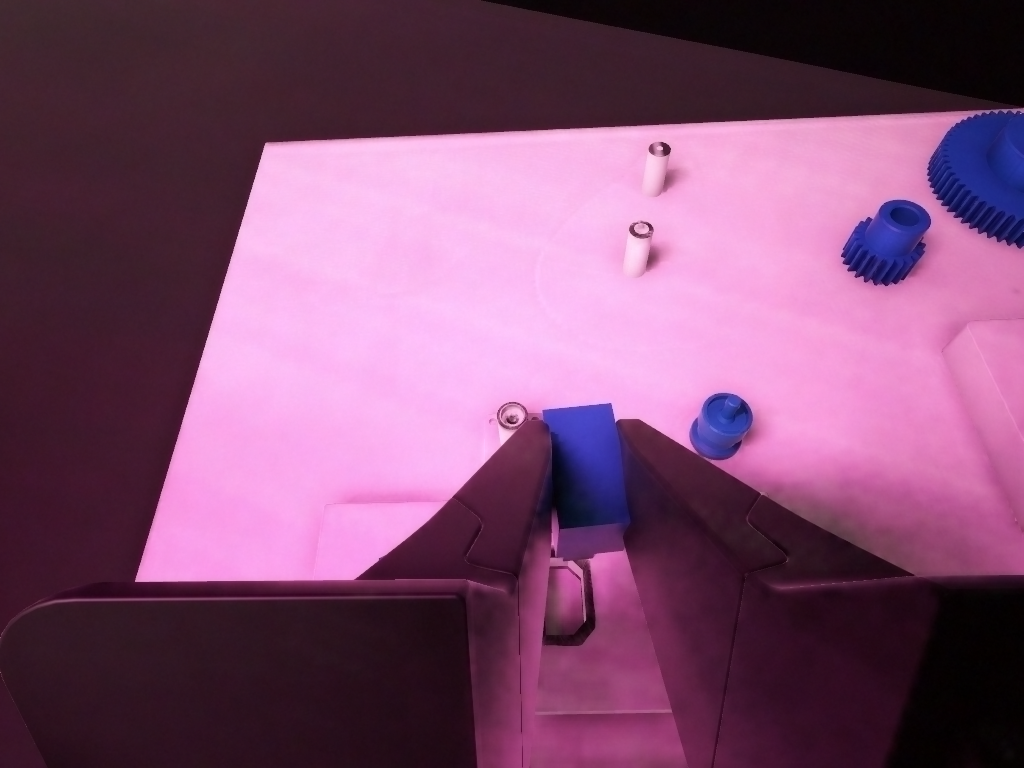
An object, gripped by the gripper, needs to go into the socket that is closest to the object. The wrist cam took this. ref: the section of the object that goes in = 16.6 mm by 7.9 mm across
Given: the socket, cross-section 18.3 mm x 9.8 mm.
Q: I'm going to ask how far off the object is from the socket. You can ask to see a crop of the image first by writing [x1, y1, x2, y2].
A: [440, 410, 720, 690]
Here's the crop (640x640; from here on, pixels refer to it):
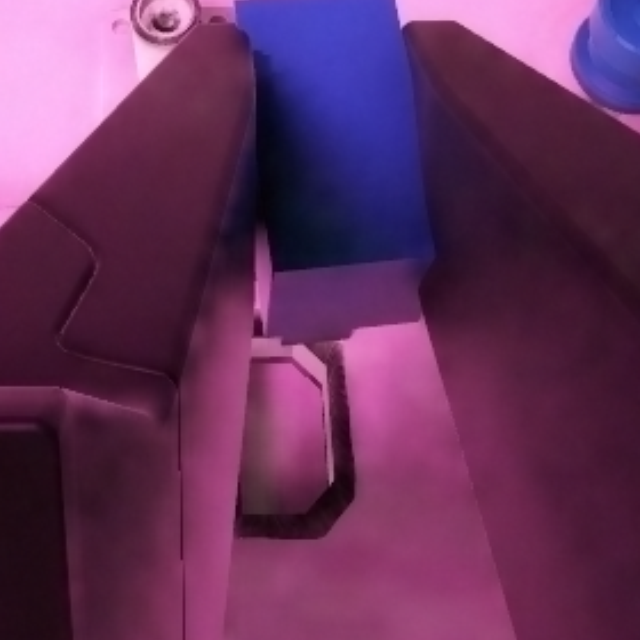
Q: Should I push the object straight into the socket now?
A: No. Roll the object 5° clockwise, as seen from its upper end. Shift the object 1.8 mm left and 7.4 mm toward the bottom of the picture. Then guide it straight in.
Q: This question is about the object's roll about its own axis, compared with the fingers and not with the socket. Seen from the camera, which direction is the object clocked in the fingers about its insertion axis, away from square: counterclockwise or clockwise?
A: counterclockwise
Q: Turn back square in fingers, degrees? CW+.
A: +6°
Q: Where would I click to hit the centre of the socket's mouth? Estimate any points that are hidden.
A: (284, 421)
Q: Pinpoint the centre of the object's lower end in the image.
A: (312, 246)
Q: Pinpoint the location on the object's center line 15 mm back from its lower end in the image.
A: (324, 181)
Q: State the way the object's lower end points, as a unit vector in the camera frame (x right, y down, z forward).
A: [0.03, 0.52, 0.85]
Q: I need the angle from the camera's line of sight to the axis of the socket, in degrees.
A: 13
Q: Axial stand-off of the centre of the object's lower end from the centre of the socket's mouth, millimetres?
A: Can't tell exactly from nearly end-on: about 31 to 48 mm. A look from the side would settle it.
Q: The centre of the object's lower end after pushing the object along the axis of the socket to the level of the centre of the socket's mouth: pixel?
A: (297, 350)
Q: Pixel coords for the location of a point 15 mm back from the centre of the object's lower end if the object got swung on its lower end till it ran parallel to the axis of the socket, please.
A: (321, 182)
